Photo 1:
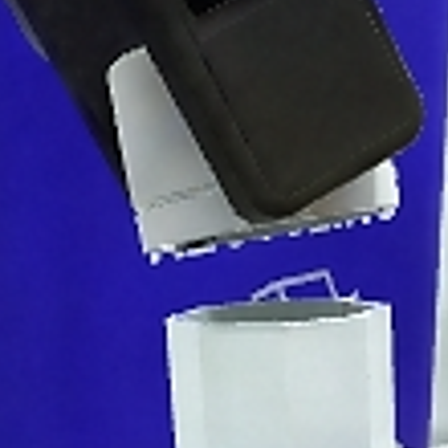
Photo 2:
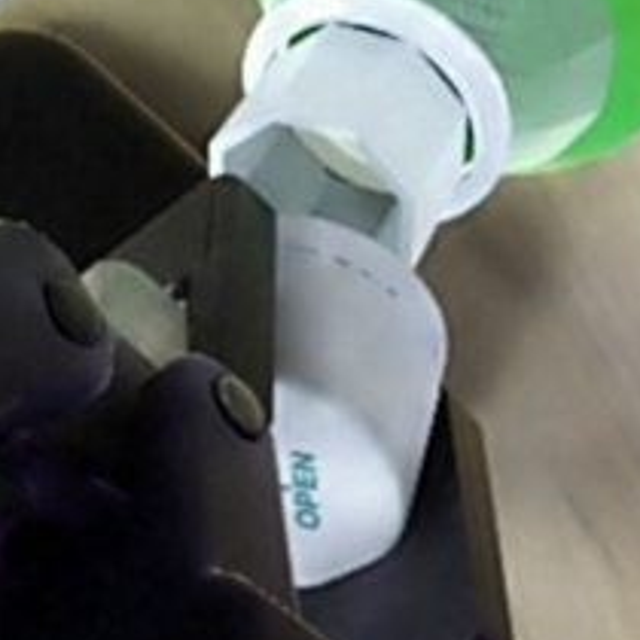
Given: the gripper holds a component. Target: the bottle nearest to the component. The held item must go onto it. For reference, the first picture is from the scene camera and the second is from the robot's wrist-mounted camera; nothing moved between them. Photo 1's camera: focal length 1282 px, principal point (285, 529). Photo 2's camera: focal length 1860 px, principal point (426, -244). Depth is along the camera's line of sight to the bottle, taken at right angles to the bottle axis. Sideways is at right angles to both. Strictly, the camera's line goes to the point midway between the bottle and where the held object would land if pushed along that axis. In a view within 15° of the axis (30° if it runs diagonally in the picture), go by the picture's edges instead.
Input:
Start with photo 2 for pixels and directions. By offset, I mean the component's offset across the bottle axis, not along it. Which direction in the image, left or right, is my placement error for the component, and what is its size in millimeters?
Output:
Right, 5.9 mm
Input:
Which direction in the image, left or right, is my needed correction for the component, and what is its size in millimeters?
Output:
Left, 5.9 mm
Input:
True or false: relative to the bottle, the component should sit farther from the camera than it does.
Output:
False
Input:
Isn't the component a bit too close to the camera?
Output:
No
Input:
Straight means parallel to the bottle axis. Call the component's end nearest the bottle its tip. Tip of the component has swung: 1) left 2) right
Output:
1
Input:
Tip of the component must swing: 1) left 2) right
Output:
2
